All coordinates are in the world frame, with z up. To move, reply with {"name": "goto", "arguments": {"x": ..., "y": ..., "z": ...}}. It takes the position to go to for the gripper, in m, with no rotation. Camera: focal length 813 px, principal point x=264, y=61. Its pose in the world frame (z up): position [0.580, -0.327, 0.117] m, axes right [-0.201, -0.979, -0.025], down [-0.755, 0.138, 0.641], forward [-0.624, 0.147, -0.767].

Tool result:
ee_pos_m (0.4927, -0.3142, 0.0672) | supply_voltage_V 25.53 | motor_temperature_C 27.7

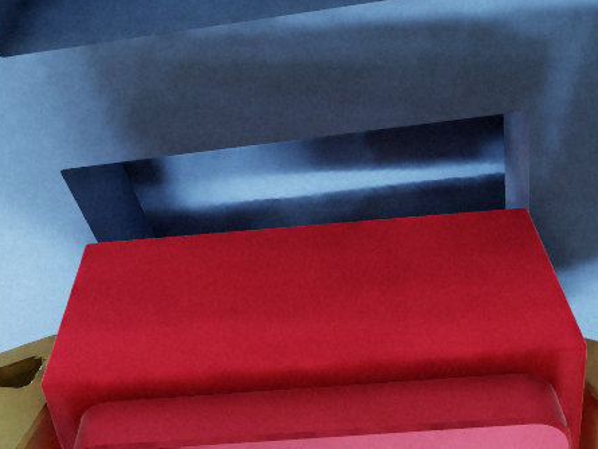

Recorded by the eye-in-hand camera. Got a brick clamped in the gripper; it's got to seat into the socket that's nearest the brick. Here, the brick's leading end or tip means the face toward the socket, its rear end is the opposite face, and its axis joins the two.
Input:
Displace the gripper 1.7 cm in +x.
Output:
{"name": "goto", "arguments": {"x": 0.5097, "y": -0.3142, "z": 0.0672}}
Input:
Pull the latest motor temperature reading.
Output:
27.7 C
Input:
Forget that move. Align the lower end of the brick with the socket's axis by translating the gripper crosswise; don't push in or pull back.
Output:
{"name": "goto", "arguments": {"x": 0.4994, "y": -0.3150, "z": 0.0672}}
